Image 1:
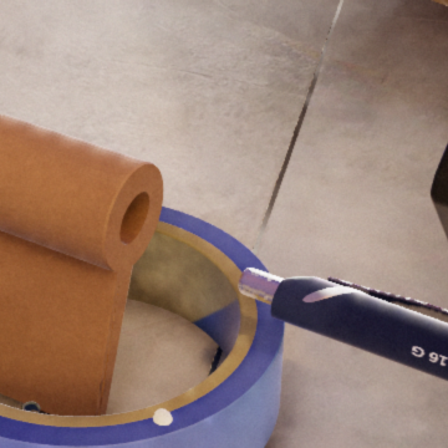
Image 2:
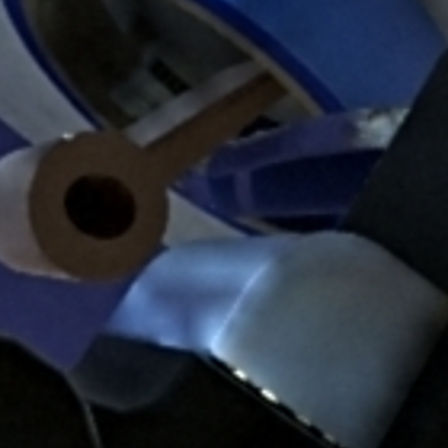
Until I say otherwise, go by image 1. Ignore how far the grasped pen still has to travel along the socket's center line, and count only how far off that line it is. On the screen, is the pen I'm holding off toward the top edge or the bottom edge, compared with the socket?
bottom
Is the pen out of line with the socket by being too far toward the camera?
No
